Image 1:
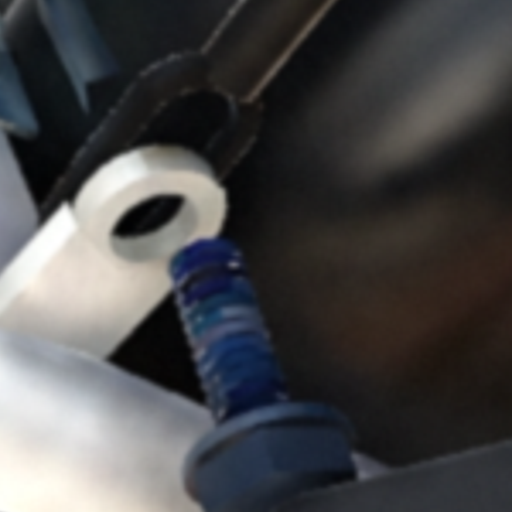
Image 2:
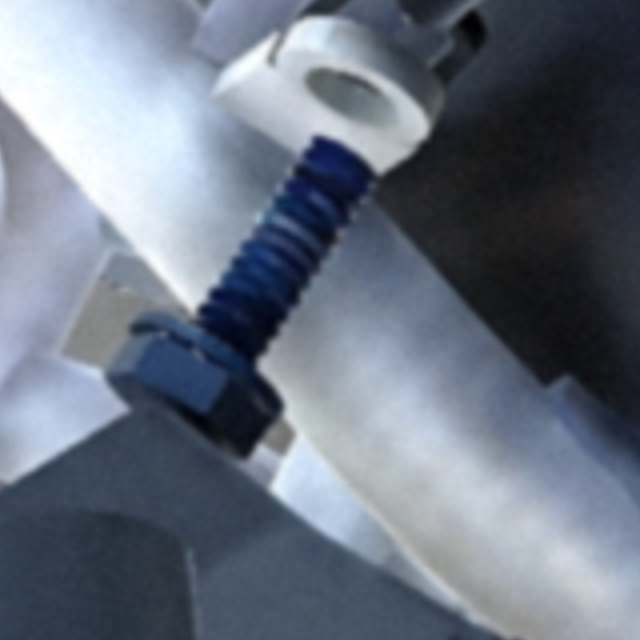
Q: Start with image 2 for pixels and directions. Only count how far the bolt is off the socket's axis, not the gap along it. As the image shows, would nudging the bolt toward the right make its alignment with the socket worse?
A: Yes

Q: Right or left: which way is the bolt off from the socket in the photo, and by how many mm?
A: Right, 1 mm

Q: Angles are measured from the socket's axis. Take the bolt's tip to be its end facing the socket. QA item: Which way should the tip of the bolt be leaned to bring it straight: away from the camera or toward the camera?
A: The tip should be leaned 4.5° away from the camera.

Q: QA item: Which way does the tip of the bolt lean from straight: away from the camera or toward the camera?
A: The tip leans 4.5° toward the camera.

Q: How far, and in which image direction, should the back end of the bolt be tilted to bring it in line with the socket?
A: 6.6° to the right

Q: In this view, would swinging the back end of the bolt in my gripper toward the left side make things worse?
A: Yes

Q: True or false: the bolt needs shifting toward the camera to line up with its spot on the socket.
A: False
